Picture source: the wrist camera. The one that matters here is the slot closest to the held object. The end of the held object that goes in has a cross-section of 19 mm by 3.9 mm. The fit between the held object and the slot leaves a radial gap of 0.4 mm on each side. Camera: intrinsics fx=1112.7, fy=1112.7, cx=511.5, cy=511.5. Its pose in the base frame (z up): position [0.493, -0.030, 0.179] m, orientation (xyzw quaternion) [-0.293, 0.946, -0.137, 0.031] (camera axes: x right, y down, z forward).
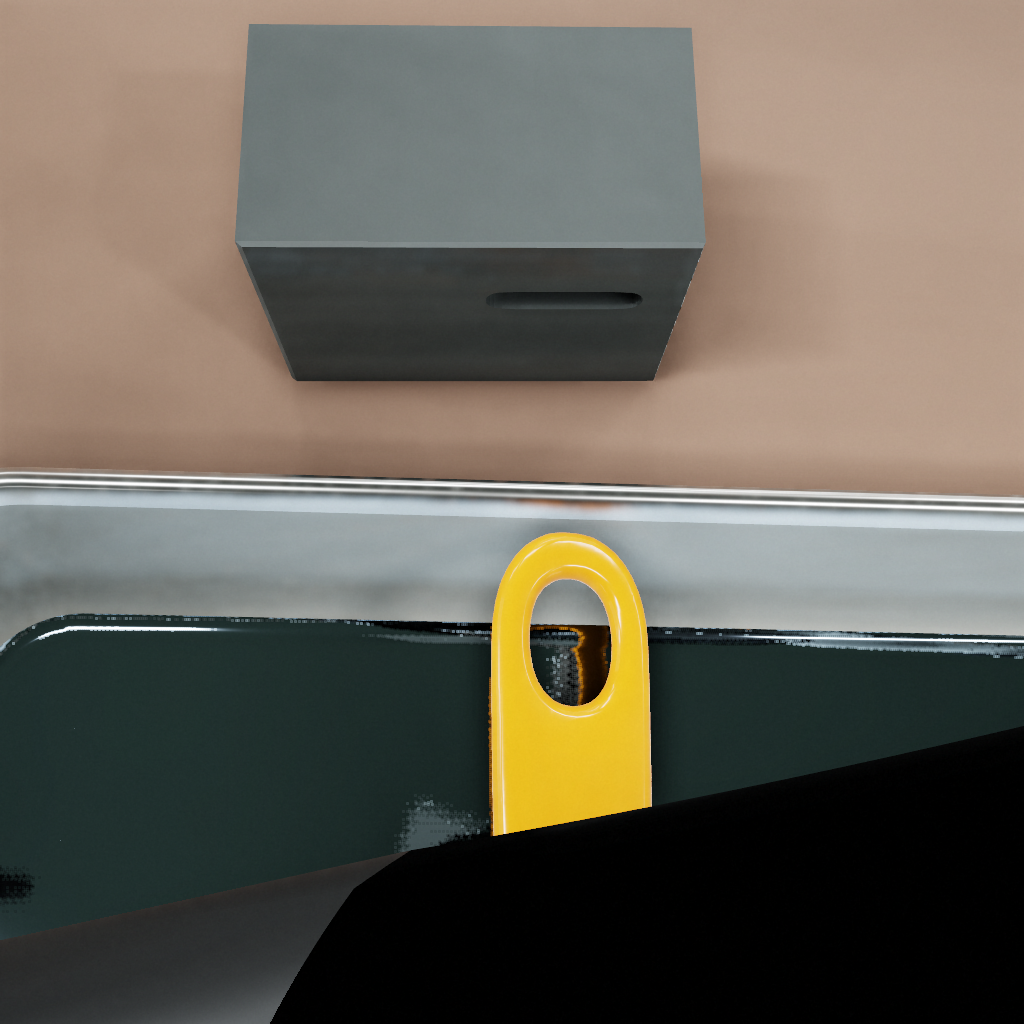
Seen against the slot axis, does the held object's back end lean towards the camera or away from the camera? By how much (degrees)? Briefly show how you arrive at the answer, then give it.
If it were straight, the held object would be seen about 75° from end-on
It's seen about 74° from end-on
Its back end leans 75 - 74 = 1° towards the camera, so its leading end points away from the camera
Answer: 1° towards
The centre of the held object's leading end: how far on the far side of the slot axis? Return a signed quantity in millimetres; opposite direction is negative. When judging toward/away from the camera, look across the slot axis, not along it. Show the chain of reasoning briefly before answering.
Leading end at (569, 533), slot at (564, 300)
Gap along the axis ≈ 30.6 mm
Pushed straight in, it lands at (563, 297)
Its miss has a component of 3.0 px towards the camera
Scale that way ≈ 3.64 px/mm
Offset = 3.0 / 3.64 = 0.8 mm
Answer: -0.8
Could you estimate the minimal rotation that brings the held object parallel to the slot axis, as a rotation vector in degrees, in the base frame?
[-1, 0, 1]
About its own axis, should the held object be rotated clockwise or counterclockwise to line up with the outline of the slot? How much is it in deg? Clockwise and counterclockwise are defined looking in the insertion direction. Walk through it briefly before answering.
Across its leading end, its midline runs from (531, 529) to (607, 536)
Matched to the slot, that would run from (529, 532) to (610, 533)
So it's rolled about 17° clockwise
Answer: 17° counterclockwise
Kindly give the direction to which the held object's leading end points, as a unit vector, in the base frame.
[0.56, -0.83, -0.01]
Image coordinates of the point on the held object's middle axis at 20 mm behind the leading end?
(572, 703)
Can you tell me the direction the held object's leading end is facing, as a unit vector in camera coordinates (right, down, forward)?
[0.00, -0.96, 0.29]
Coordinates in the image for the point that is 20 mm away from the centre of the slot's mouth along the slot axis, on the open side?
(568, 450)
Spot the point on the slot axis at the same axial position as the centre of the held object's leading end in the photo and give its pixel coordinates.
(570, 535)
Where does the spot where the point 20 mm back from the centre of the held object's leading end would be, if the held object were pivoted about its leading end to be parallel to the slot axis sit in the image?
(574, 704)
